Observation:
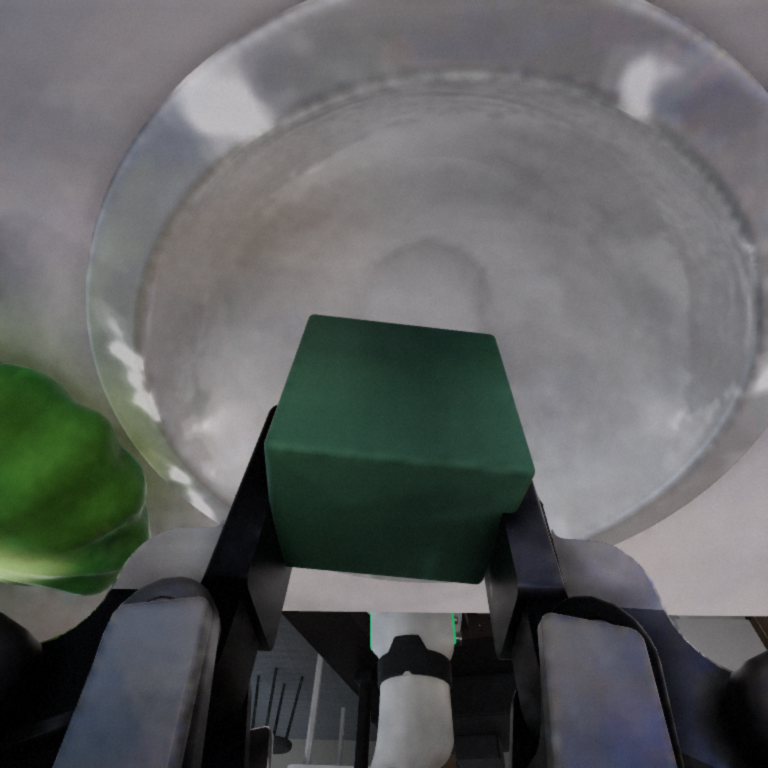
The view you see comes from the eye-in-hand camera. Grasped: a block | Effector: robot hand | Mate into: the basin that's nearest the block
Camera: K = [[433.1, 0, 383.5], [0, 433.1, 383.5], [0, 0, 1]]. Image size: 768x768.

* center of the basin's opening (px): [433, 421]
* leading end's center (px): [393, 383]
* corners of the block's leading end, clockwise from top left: [309, 311], [495, 332], [461, 441], [309, 425]
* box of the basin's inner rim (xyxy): [139, 75, 759, 567]
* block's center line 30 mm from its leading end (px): [389, 495]
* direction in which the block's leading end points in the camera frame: [0.04, -0.62, 0.79]
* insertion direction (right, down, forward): [0.03, -0.62, 0.78]
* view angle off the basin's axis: 43°
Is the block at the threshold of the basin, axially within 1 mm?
no
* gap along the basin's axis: 5.9 mm
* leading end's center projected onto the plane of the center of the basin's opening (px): [394, 367]
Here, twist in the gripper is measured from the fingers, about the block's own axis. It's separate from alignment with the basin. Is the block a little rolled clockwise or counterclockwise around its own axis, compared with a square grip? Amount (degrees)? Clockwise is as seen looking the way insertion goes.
clockwise, 7°
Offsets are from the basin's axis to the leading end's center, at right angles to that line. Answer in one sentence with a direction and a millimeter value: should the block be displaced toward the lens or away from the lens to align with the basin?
It should be displaced 17.1 mm away from the lens.
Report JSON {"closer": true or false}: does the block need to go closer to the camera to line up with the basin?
{"closer": false}
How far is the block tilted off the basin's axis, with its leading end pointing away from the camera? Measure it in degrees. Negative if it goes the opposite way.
0
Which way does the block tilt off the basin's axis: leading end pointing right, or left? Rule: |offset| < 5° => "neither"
neither
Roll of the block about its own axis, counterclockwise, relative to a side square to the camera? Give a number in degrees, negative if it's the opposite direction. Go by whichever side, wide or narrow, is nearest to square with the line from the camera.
-5
